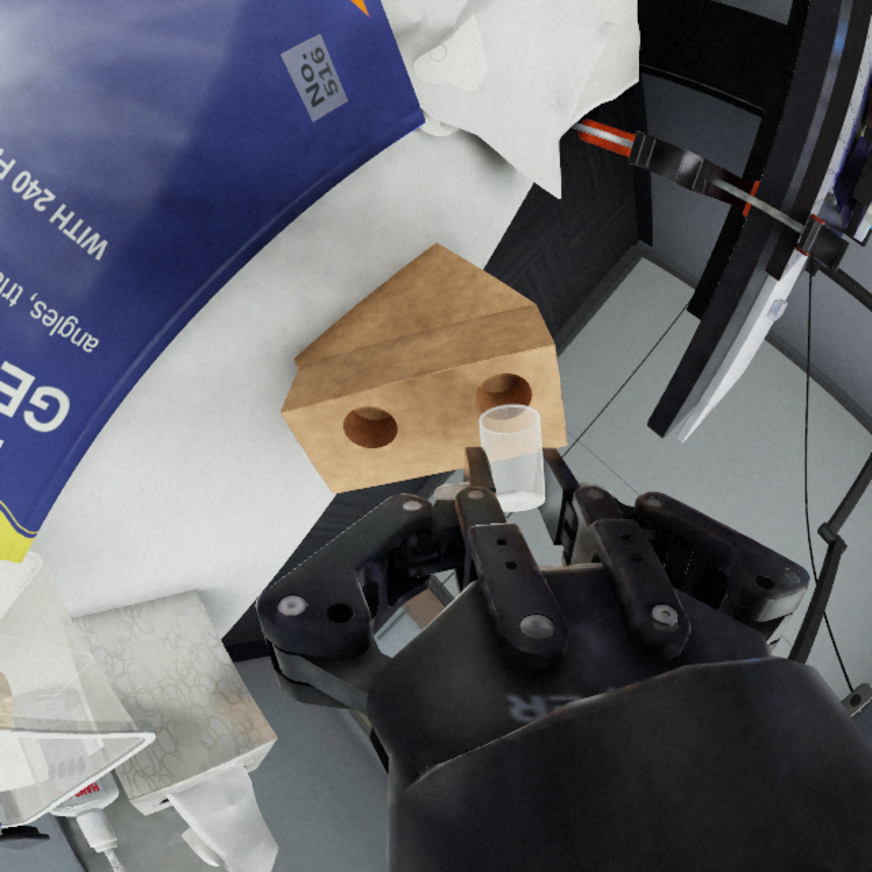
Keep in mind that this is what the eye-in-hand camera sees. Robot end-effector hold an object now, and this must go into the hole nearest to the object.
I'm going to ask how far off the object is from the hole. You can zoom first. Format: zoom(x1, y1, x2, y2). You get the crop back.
zoom(400, 350, 590, 540)
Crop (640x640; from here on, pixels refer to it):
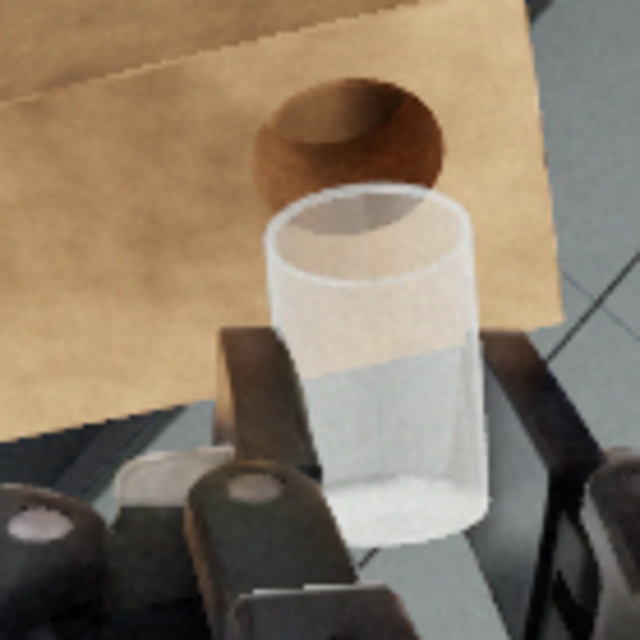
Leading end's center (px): [368, 234]
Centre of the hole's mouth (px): [348, 160]
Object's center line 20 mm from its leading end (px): [379, 394]
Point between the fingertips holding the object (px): [365, 403]
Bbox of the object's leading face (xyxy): [264, 182, 470, 281]
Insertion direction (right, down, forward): [-0.01, -0.66, 0.75]
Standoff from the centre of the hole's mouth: 17.5 mm
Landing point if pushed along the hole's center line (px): [348, 146]
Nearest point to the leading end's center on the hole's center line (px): [367, 249]
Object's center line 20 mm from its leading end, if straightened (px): [393, 354]
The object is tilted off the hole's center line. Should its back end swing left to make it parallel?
No
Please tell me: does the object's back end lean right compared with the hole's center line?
No
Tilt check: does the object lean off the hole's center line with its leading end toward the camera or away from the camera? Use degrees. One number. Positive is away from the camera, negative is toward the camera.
-21
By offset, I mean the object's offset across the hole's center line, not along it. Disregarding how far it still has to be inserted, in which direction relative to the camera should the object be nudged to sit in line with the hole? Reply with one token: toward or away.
away
